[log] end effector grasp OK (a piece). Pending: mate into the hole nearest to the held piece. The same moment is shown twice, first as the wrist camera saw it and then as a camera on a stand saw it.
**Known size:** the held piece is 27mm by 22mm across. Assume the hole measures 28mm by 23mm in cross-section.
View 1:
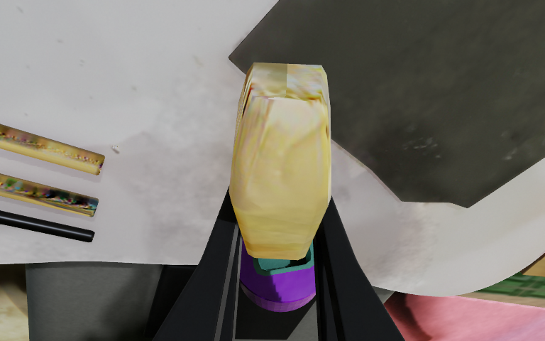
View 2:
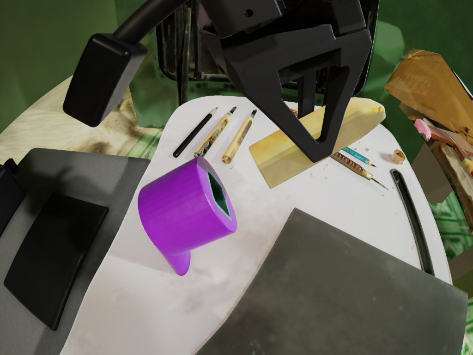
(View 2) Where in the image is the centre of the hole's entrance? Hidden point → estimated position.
(218, 193)
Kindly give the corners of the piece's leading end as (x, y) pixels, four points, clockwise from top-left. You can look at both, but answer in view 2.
(246, 144), (259, 167), (270, 189), (255, 164)
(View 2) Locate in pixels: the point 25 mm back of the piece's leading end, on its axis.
(290, 148)
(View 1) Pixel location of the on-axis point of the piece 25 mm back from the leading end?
(278, 219)
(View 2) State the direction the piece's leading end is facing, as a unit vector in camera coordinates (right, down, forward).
[-0.87, 0.47, 0.15]
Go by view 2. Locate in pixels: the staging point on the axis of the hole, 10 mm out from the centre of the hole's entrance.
(231, 186)
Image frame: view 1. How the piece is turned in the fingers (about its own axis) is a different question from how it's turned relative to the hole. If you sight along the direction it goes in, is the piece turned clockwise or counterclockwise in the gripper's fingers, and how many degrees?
Clockwise, 2.3 degrees
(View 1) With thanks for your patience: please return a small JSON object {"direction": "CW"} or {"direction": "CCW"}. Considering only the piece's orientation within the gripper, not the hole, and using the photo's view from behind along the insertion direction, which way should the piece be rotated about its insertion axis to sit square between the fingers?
{"direction": "CCW"}
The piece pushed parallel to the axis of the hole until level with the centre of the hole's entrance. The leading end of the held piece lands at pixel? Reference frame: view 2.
(215, 187)
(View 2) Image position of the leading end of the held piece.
(257, 166)
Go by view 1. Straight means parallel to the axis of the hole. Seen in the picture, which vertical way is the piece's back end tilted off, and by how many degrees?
Down, 2.9°
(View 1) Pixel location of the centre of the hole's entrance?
(282, 246)
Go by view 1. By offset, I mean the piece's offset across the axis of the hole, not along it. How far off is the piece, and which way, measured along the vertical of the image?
3 mm toward the bottom
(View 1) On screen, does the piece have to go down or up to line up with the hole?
Up
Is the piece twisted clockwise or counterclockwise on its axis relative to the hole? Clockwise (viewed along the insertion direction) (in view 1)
clockwise
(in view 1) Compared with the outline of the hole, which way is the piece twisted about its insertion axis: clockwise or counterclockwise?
It's twisted clockwise.
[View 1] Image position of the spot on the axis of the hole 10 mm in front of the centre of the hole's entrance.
(283, 241)
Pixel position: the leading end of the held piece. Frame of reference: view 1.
(277, 234)
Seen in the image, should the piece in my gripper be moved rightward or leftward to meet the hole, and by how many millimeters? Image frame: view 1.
Rightward, 3 mm
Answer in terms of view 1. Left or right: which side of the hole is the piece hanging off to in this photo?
left
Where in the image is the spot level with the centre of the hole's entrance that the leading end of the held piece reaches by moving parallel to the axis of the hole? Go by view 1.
(276, 252)
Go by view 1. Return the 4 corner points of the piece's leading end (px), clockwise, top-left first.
(249, 209), (307, 212), (307, 261), (245, 257)
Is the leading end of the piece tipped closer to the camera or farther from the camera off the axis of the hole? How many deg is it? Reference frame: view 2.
1.6° farther
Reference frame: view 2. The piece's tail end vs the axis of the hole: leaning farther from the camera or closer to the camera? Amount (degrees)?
1.6° closer
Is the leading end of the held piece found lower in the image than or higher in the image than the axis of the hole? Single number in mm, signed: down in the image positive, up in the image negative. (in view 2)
-5
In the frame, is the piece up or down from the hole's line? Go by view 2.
It's up from the line in the frame.
